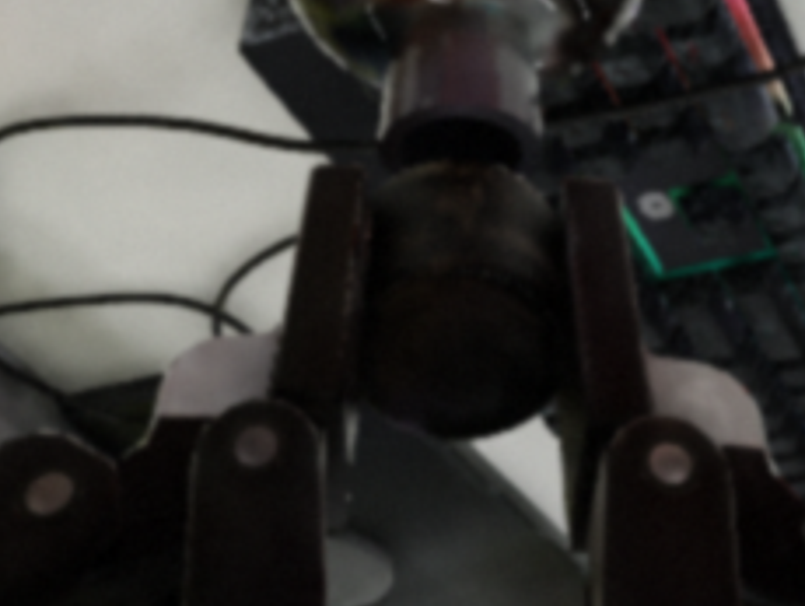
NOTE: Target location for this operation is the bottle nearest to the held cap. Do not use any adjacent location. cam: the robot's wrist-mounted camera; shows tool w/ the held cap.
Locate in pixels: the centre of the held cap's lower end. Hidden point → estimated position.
(457, 245)
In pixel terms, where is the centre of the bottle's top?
(460, 153)
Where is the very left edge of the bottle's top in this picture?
(377, 150)
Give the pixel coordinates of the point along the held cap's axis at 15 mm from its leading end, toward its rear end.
(456, 326)
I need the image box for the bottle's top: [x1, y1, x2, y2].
[378, 103, 543, 198]
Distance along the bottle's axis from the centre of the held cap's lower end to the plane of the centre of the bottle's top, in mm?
11.6 mm
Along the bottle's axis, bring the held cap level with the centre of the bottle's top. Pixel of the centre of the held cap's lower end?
(459, 167)
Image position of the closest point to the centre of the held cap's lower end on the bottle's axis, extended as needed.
(458, 230)
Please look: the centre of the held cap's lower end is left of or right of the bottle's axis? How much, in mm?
0.0 mm
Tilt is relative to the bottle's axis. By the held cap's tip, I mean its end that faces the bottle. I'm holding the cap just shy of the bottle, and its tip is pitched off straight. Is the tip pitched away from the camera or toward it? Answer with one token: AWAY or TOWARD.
AWAY
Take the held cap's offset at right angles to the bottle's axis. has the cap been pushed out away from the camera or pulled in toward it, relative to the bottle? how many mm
pushed out away from the camera, 3.5 mm
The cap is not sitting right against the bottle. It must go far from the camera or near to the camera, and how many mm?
Near to the camera, by 3.5 mm.
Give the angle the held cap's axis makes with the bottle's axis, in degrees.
21
